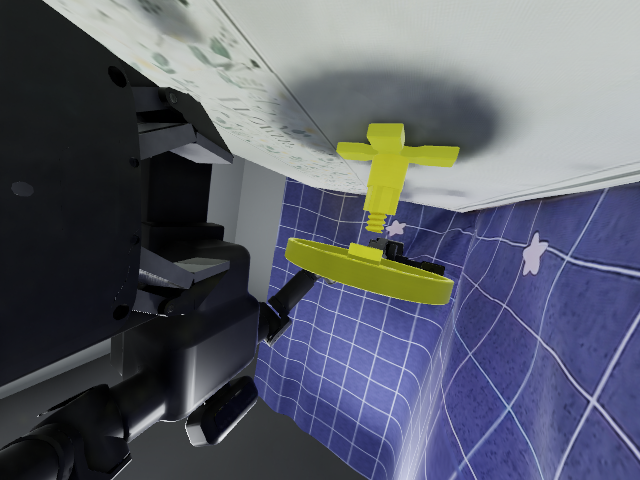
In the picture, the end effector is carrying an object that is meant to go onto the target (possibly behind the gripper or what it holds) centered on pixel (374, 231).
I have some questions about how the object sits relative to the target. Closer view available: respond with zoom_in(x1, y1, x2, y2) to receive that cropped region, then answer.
zoom_in(320, 200, 420, 300)
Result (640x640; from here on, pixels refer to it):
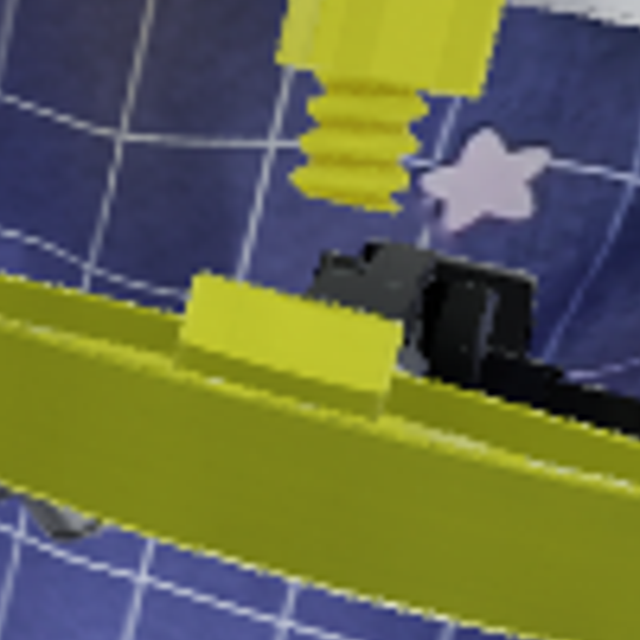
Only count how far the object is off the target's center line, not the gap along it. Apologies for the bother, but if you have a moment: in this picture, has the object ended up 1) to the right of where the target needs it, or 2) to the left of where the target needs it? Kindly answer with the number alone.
2
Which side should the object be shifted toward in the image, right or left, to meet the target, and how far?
Right, 5 mm
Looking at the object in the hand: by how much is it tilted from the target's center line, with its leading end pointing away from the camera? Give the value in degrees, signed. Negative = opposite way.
8
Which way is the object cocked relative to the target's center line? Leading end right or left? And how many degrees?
1 deg right
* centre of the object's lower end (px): [298, 297]
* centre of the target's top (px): [349, 201]
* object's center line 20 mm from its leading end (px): [273, 395]
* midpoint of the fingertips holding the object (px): [320, 394]
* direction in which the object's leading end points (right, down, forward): [0.24, -0.97, -0.03]
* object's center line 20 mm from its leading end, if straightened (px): [276, 394]
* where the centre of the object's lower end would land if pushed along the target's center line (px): [322, 196]
